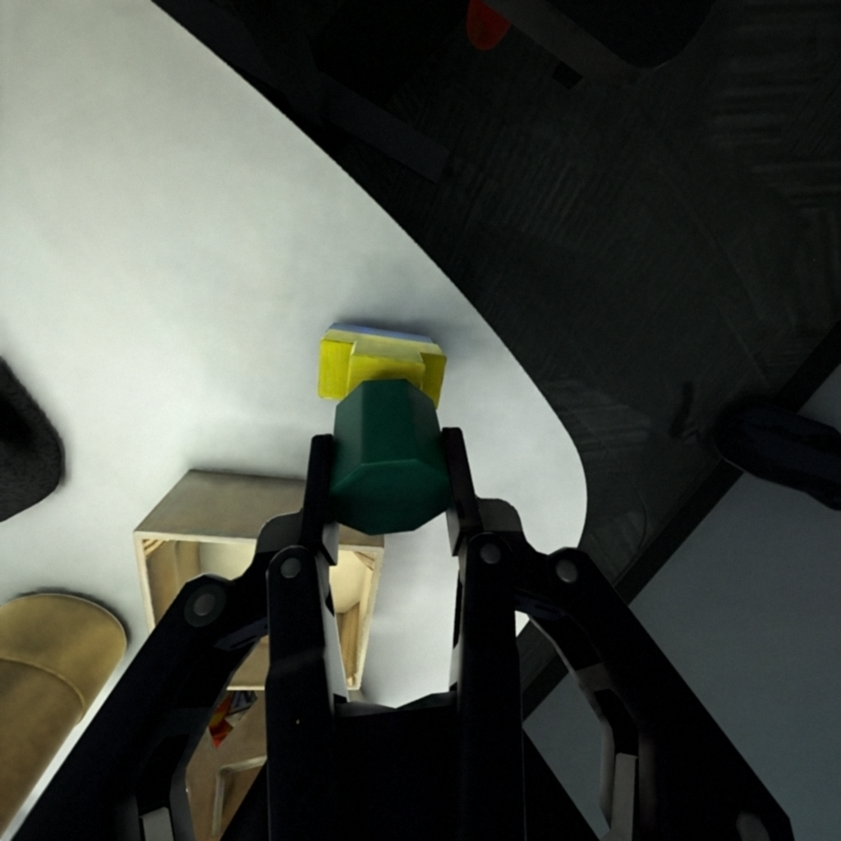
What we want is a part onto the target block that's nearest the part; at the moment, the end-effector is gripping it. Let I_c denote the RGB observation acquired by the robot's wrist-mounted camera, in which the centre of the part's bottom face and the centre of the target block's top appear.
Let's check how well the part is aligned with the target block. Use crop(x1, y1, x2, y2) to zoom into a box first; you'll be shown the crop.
crop(300, 250, 560, 510)
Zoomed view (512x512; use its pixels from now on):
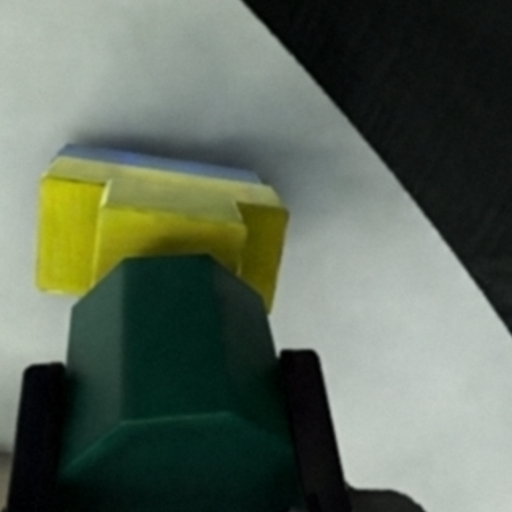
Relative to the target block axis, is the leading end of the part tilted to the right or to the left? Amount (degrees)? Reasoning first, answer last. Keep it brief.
Leading end at [169, 330]
30 mm back along its center line: [175, 446]
If it were straight, that would be at [172, 403]
The difference has a component of 2.2 px to the right
At about 6.07 px/mm, that's 2.2 / 6.07 = 0.4 mm
Its tail end leans asin(0.4 / 30) = 1° that way, so its leading end points to the left
So: 1° left
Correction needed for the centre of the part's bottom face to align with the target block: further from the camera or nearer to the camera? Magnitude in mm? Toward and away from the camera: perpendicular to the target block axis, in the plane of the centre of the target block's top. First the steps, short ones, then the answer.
Leading end at [169, 330], target block at [165, 284]
Gap along the axis ≈ 8.8 mm
Pushed straight on, it lands at [168, 314]
Its miss has a component of 30.1 px further from the camera
Scale that way ≈ 4.46 px/mm
Offset = 30.1 / 4.46 = 6.7 mm
So: 6.7 mm nearer
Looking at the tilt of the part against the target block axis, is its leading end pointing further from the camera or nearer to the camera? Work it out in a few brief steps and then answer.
If it were straight, the part would be seen about 23° from end-on
It's seen about 41° from end-on
Its tail end leans 41 - 23 = 18° further from the camera, so its leading end points nearer to the camera
So: Nearer
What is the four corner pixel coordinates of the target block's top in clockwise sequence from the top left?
[98, 202], [250, 225], [225, 357], [83, 340]
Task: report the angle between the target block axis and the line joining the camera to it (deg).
19
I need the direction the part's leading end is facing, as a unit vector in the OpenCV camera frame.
[-0.11, -0.66, 0.75]
